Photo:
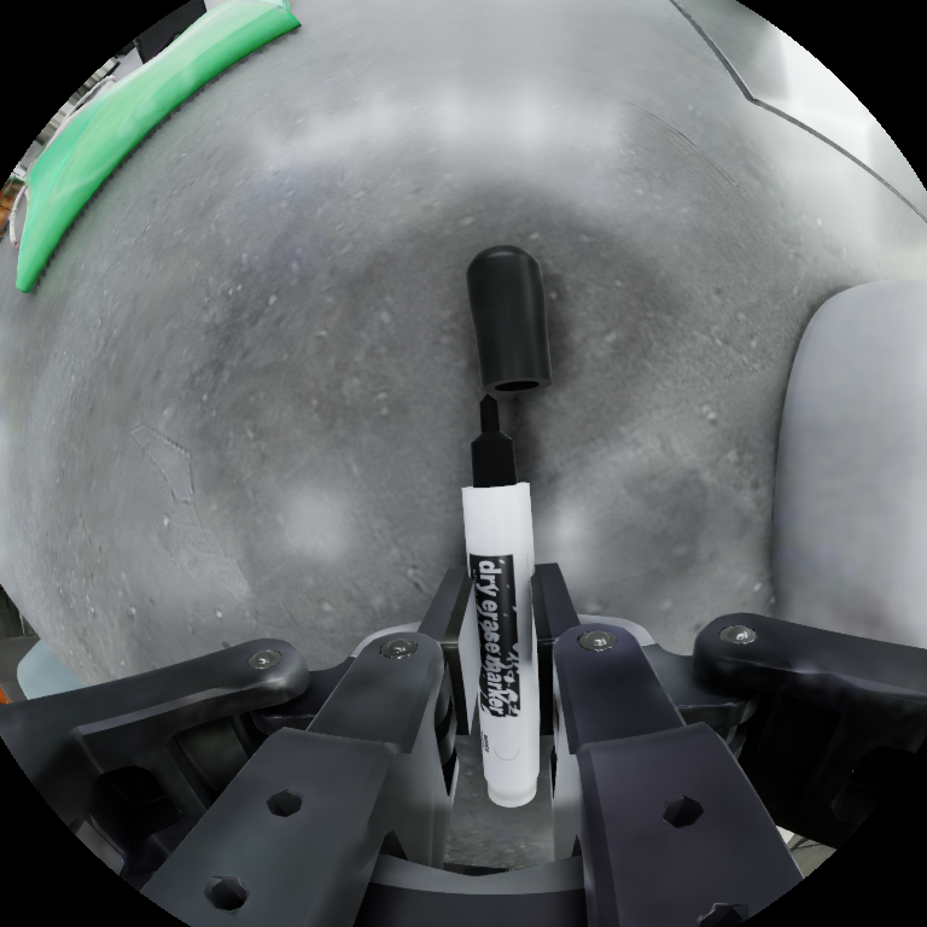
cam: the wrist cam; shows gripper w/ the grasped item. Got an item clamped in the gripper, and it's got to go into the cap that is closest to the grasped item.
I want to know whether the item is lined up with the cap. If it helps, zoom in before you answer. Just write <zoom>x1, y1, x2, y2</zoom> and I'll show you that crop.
<zoom>410, 360, 610, 560</zoom>
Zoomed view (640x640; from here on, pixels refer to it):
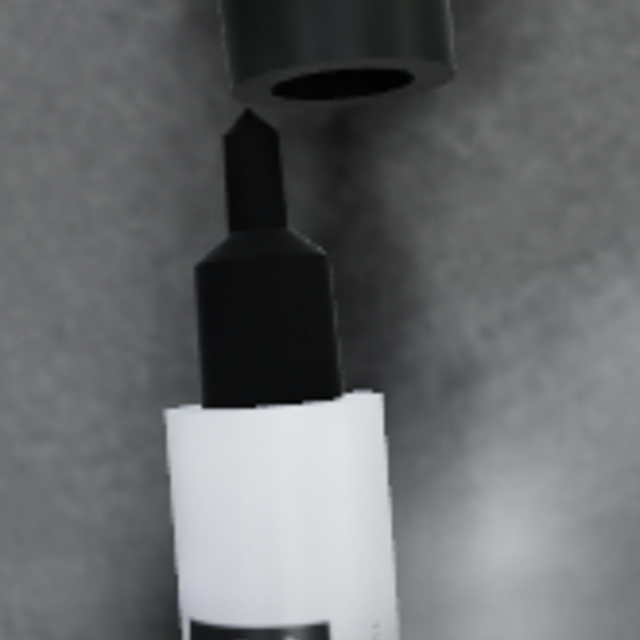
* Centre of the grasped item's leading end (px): (247, 106)
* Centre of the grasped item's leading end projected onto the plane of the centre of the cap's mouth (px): (246, 88)
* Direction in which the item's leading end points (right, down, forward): [-0.08, -1.00, 0.01]

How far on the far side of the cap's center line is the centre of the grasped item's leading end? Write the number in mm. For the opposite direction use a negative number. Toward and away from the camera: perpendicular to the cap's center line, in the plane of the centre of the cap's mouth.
-2
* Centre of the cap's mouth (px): (342, 84)
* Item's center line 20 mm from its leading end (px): (272, 388)
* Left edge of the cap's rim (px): (269, 91)
